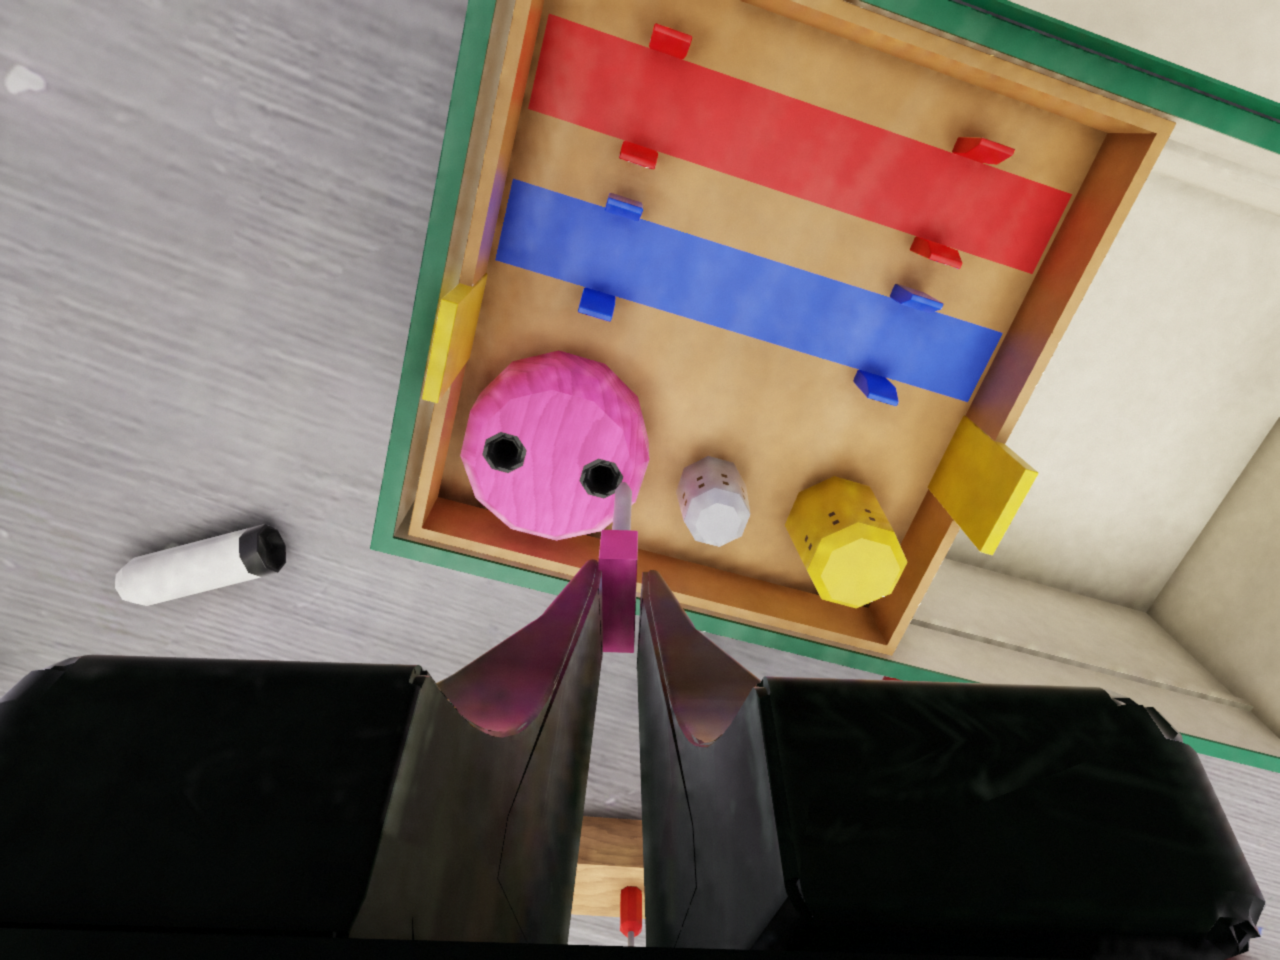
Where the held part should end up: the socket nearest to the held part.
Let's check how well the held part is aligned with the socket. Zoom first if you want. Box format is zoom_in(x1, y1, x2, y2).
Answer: zoom_in(570, 450, 690, 570)
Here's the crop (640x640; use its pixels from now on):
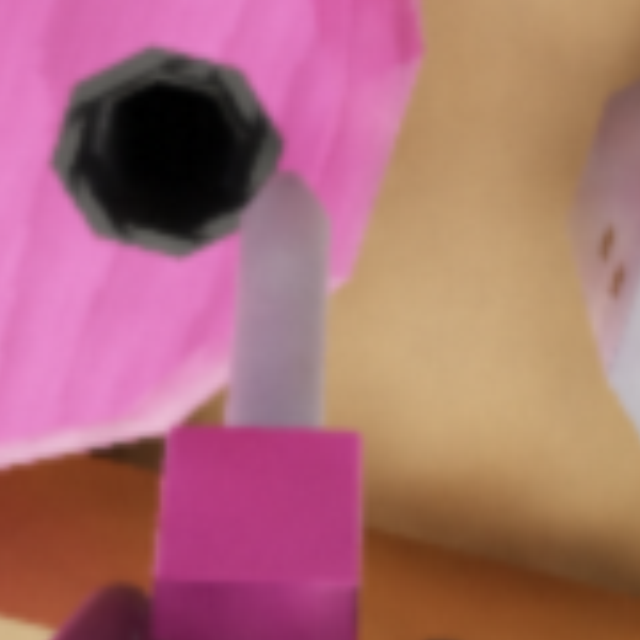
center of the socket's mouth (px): (167, 153)
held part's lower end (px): (288, 183)
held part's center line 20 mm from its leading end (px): (274, 418)
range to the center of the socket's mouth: 18.8 cm
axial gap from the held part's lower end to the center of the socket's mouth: 0.0019 m
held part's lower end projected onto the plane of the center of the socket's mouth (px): (288, 166)
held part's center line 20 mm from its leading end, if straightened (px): (283, 390)
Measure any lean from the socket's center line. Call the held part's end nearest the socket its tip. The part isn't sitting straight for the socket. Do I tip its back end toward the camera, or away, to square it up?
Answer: Toward
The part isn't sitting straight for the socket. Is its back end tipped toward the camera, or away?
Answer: Away
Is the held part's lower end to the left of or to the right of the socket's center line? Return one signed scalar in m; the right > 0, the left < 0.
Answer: +0.0055
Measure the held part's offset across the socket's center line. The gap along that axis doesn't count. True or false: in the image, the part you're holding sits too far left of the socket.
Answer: False
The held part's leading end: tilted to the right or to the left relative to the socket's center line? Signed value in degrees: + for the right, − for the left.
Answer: +1
